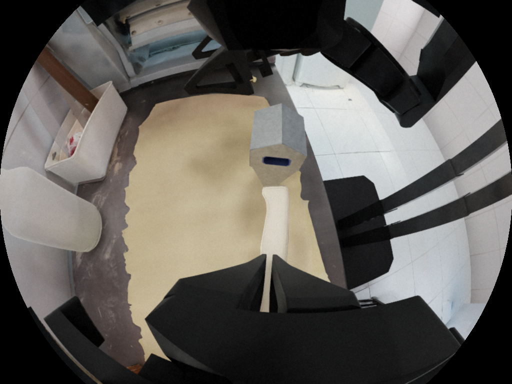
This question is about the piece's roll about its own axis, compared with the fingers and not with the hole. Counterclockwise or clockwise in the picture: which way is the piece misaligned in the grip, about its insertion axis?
counterclockwise
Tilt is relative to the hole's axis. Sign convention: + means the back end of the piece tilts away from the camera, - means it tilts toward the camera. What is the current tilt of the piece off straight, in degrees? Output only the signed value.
-7
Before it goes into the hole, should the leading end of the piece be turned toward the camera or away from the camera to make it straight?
toward
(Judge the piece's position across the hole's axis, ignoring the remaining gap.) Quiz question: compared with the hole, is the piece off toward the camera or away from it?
Toward it
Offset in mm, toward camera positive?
3.3 mm
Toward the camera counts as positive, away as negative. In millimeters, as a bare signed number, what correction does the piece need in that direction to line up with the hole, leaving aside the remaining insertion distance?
-3.3
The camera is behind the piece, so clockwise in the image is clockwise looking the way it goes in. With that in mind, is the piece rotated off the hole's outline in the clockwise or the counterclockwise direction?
It's rotated off in the counterclockwise direction.
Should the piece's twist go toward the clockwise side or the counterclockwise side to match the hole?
clockwise
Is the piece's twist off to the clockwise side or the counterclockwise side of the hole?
counterclockwise
